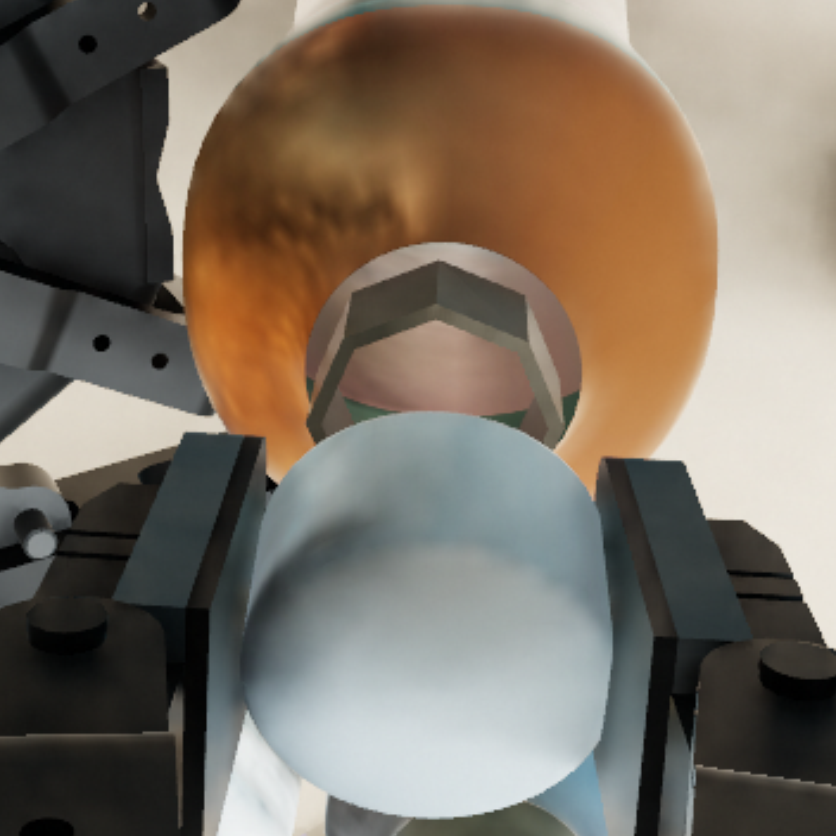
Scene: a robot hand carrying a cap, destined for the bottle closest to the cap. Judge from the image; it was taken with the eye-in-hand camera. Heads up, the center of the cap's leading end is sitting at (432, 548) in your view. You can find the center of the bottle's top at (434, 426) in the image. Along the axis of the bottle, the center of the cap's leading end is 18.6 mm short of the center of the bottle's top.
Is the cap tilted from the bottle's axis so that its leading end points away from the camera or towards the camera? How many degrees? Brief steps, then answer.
Leading end at (432, 548)
10 mm back along its center line: (430, 627)
If it were straight, that would be at (429, 605)
The difference has a component of 23.3 px away from the camera
At about 11.11 px/mm, that's 23.3 / 11.11 = 2.1 mm
Its rear end leans asin(2.1 / 10) = 12° that way, so its leading end points towards the camera
=> 12° towards
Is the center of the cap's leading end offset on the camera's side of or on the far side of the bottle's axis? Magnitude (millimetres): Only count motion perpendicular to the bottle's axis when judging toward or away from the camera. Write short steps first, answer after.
Leading end at (432, 548), bottle at (434, 426)
Gap along the axis ≈ 18.6 mm
Pushed straight on, it lands at (436, 460)
Its miss has a component of 33.9 px away from the camera
Scale that way ≈ 9.75 px/mm
Offset = 33.9 / 9.75 = 3.5 mm
=> 3.5 mm to the far side
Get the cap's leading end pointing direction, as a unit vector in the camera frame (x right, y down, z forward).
[0.04, -0.50, 0.86]
